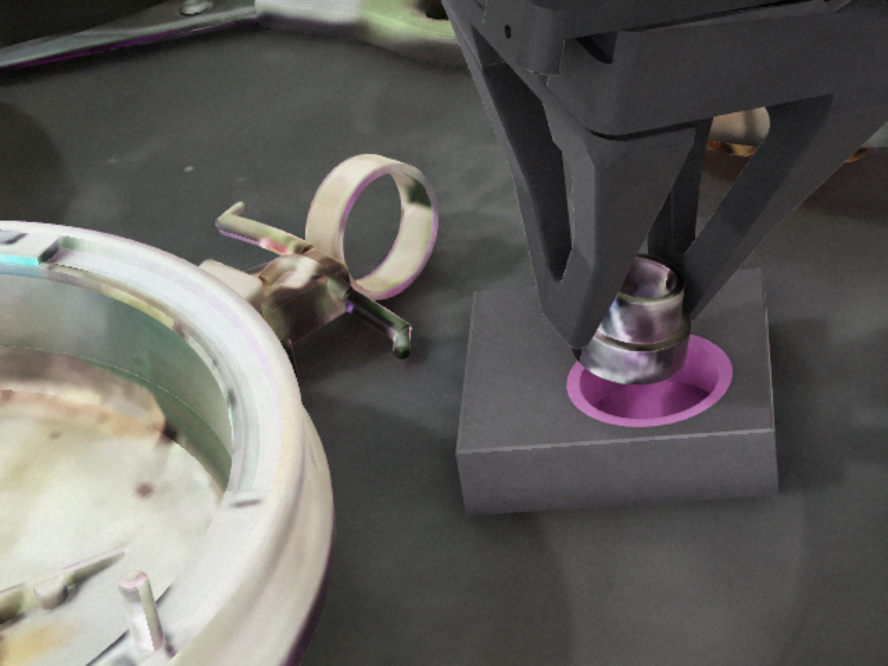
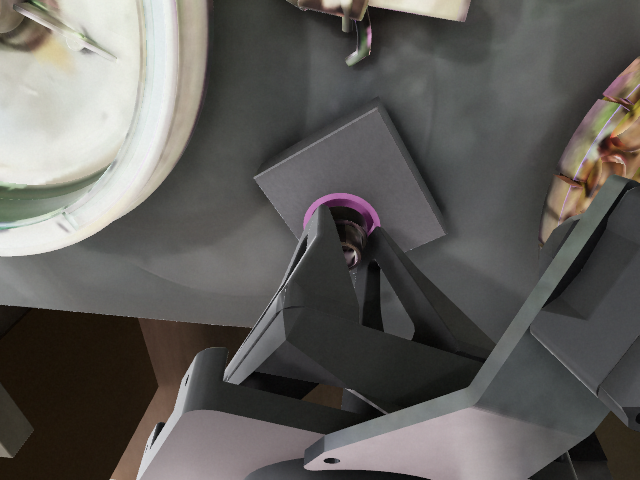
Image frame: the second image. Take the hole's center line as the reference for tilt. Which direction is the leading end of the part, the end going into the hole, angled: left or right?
left
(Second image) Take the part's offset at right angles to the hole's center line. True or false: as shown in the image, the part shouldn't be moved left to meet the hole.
True
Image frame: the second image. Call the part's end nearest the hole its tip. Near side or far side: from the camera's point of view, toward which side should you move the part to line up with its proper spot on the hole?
Far side
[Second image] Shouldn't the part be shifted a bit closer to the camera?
No
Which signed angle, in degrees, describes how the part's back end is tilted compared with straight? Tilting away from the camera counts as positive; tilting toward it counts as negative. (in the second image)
+11.3°
